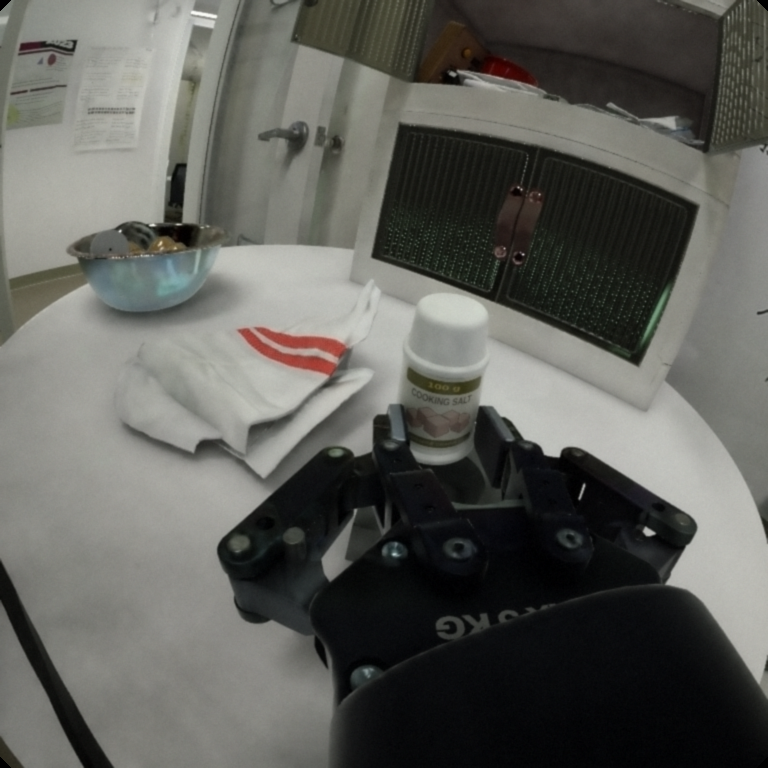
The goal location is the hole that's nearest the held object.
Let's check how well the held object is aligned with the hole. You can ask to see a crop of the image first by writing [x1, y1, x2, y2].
[260, 220, 570, 530]
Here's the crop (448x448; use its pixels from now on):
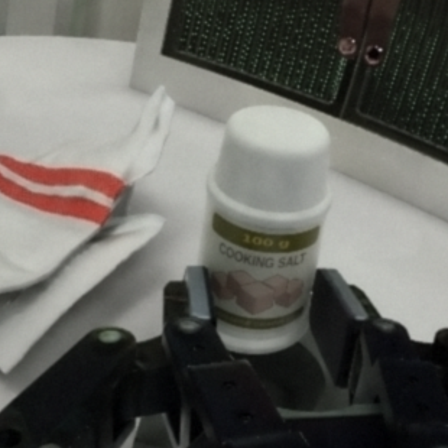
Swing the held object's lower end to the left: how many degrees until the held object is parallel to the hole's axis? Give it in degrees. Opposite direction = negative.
+5.7
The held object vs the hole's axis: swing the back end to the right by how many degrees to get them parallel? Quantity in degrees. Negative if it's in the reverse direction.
+5.7
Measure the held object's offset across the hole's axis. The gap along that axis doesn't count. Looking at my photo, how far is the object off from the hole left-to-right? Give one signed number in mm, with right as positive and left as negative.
-12 mm
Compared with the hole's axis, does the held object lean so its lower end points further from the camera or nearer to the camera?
Further
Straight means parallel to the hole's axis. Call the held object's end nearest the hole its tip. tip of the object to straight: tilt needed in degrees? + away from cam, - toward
-8.8°
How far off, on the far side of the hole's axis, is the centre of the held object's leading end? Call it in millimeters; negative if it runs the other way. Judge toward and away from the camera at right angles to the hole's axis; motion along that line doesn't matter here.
+7
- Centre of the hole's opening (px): (261, 368)
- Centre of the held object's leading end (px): (248, 306)
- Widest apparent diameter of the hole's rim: 135 px
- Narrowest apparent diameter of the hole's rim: 90 px
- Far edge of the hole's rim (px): (274, 329)
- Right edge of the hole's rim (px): (325, 391)
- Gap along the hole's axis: 18 mm
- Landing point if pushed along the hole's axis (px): (235, 344)
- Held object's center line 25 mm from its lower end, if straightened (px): (268, 247)
